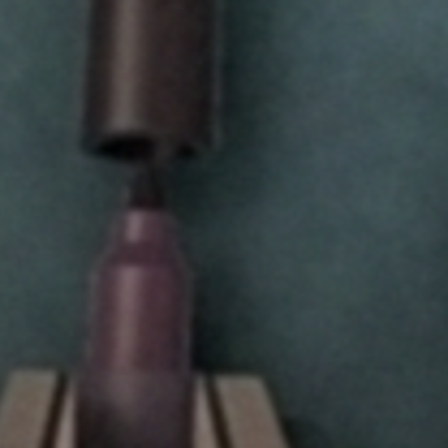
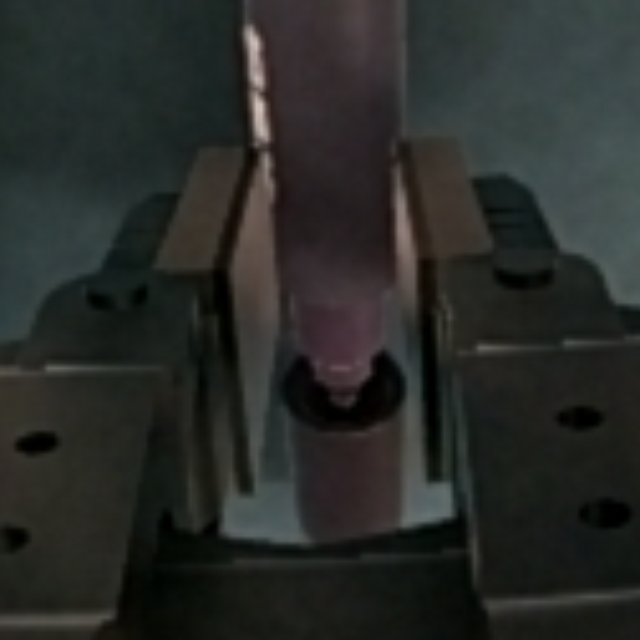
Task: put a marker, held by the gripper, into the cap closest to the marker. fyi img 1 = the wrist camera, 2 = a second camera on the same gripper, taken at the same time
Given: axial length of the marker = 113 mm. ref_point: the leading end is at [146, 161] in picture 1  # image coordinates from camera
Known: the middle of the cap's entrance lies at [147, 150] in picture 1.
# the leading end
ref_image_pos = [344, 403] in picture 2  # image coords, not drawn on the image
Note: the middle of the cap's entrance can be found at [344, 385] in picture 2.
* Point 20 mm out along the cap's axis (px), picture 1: [139, 309]
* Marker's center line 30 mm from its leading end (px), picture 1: [135, 409]
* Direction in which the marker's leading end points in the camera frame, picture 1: [0.06, -0.96, 0.27]
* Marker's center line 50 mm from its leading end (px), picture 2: [328, 93]
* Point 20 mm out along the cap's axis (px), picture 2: [339, 285]
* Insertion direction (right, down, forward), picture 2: [-0.01, 0.83, 0.55]
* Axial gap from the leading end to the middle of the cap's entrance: 2.8 mm
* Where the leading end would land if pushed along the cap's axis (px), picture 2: [345, 415]
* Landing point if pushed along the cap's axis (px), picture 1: [148, 139]

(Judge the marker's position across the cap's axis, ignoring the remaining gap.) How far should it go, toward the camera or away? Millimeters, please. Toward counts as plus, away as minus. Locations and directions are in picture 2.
-5.5 mm

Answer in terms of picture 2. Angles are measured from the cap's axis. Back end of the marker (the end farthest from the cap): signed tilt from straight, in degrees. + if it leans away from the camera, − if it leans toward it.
3°

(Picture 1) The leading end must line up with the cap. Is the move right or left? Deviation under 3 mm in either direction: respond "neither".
neither
